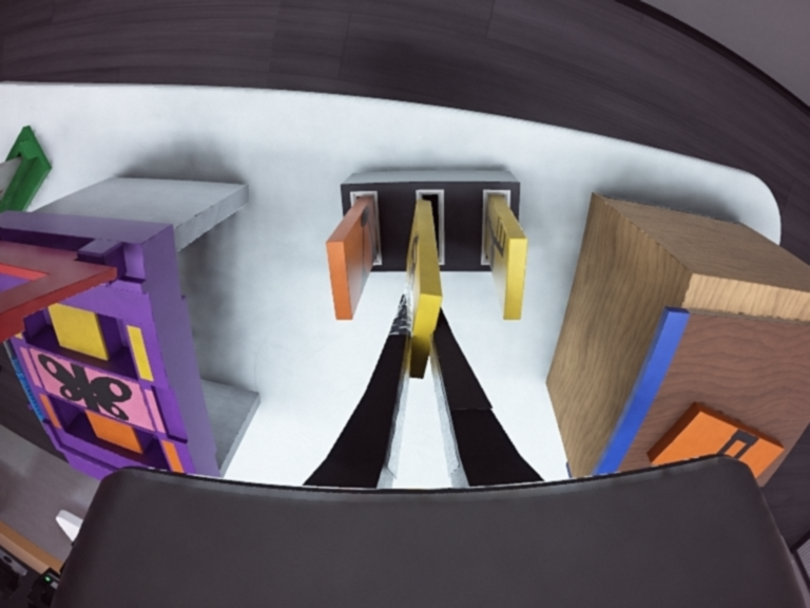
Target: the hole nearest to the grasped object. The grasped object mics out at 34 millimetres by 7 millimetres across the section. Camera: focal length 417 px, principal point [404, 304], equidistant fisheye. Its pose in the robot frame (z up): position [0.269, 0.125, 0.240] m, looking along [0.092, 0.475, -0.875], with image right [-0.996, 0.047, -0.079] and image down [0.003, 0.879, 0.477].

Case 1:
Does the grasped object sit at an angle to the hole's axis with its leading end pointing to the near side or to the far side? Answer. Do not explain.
near side
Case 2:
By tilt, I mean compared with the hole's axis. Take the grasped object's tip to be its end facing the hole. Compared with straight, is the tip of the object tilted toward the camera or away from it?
The tip is tilted 3° toward the camera.
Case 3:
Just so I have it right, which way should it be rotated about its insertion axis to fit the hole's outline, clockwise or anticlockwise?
Anticlockwise
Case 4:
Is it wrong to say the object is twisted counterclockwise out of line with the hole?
Yes
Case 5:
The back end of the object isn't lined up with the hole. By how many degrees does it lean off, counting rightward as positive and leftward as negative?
+4°
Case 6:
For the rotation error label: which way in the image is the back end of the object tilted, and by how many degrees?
Right, 4°
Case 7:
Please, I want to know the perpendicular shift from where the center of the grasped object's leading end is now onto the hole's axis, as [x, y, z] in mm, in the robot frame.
[-6.1, 0.1, 0.0]
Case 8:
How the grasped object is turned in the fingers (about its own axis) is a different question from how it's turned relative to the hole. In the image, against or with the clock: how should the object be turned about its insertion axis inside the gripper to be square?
against the clock
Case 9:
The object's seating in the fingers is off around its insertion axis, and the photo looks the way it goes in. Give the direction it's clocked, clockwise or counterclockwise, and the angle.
clockwise, 10°
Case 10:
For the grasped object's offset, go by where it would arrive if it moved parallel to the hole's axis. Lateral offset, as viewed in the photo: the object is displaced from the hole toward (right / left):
Left
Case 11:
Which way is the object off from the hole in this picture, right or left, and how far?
Left, 6 mm
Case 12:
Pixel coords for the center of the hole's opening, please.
[430, 228]
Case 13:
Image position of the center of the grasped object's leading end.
[418, 230]
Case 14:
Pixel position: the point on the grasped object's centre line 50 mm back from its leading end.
[420, 277]
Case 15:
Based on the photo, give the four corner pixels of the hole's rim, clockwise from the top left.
[419, 193], [440, 193], [441, 261], [421, 261]
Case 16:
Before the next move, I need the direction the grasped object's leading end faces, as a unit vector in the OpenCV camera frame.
[0.02, -0.53, 0.85]
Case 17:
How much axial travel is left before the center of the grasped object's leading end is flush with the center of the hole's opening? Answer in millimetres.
5 mm
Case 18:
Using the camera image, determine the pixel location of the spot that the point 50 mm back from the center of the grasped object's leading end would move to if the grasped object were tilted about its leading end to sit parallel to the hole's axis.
[412, 270]
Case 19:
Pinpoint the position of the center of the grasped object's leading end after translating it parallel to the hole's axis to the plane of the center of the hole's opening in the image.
[418, 228]
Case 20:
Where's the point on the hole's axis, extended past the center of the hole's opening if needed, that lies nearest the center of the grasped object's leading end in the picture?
[430, 231]
